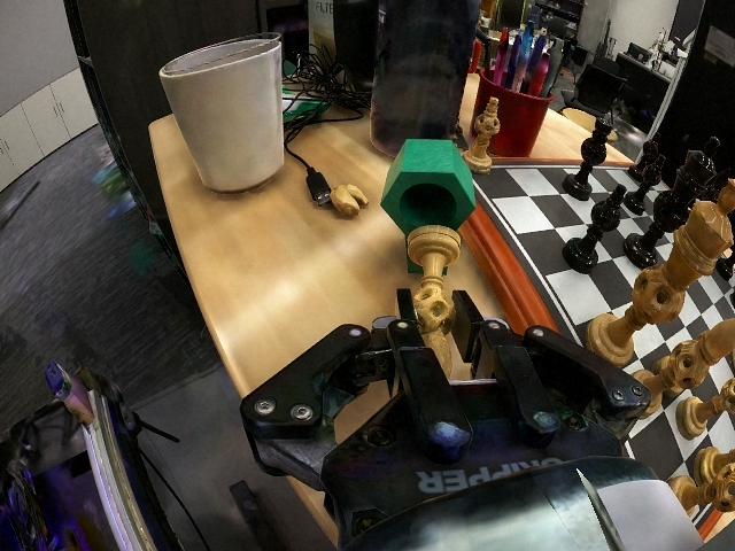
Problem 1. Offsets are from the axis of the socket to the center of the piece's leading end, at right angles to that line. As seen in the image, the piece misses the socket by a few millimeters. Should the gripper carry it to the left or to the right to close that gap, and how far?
To the left, 4 mm
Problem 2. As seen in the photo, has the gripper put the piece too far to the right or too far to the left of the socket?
It has put it too far to the right.
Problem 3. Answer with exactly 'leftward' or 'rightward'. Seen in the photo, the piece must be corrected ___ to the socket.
leftward
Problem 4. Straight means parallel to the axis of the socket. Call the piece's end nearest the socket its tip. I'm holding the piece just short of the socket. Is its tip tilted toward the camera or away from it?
Toward the camera.
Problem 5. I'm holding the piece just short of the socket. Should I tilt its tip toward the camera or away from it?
Away from the camera.
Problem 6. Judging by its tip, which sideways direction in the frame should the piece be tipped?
Right
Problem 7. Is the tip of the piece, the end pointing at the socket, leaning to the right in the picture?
No
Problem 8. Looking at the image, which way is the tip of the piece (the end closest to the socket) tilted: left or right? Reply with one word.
left
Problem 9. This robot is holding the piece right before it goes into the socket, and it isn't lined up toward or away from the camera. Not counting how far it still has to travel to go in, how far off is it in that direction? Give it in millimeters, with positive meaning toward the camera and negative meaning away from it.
-22 mm
